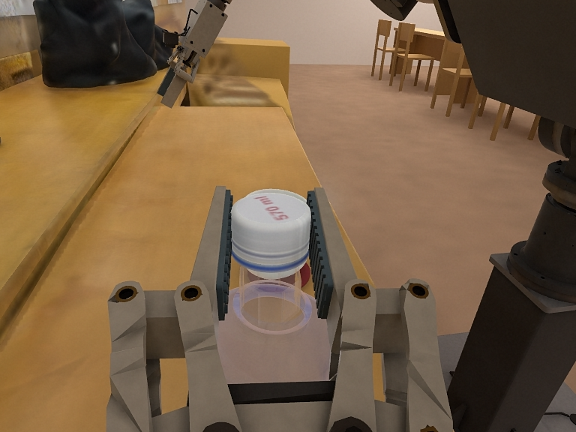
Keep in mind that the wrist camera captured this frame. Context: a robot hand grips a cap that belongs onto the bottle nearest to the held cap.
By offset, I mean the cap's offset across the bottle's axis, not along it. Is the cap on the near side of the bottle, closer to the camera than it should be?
No
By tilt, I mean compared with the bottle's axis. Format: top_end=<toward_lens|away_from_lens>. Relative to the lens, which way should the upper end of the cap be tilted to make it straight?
top_end=toward_lens
